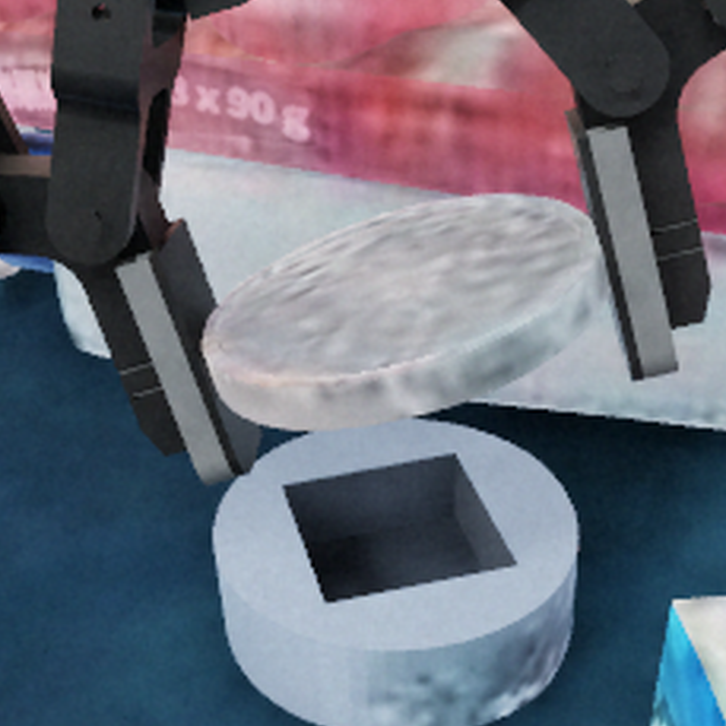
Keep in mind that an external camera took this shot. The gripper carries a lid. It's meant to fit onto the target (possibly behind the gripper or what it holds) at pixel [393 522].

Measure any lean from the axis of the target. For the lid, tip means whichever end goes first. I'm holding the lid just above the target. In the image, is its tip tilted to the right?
Yes
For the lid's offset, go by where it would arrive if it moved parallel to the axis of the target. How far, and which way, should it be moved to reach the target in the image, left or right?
3 mm left
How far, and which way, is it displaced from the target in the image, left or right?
3 mm right
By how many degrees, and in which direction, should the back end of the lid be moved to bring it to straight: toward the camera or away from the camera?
6.3°, toward the camera
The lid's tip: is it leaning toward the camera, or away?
toward
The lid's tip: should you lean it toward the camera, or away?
away
